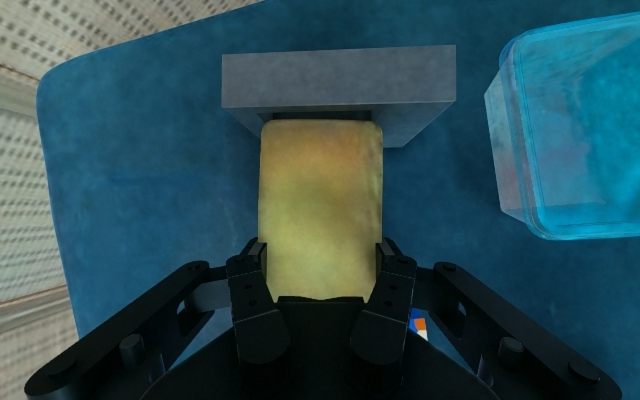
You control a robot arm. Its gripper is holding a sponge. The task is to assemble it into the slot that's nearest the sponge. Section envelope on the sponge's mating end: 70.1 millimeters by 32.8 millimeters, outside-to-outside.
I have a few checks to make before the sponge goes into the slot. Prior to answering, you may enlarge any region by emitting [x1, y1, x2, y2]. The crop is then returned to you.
[140, 50, 400, 310]
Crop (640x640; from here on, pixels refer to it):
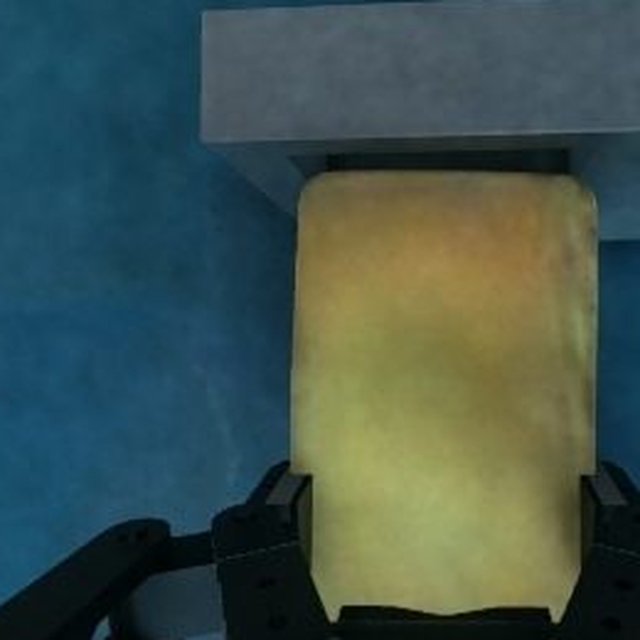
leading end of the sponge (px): [445, 194]
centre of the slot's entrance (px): [441, 177]
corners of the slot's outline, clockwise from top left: [283, 155], [594, 147], [571, 195], [324, 200]
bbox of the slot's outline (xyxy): [283, 147, 594, 200]
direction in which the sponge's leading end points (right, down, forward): [0.01, -1.00, 0.07]
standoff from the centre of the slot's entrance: 4 mm
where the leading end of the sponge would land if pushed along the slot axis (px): [445, 177]
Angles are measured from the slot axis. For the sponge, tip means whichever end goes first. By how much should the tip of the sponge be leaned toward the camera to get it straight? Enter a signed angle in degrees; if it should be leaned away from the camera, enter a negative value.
2.8°
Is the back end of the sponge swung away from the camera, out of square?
No
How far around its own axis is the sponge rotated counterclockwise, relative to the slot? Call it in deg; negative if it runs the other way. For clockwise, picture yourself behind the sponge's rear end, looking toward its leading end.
-3.7
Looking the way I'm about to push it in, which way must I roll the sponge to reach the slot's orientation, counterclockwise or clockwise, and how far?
Counterclockwise, 3.7°.
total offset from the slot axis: 1 mm
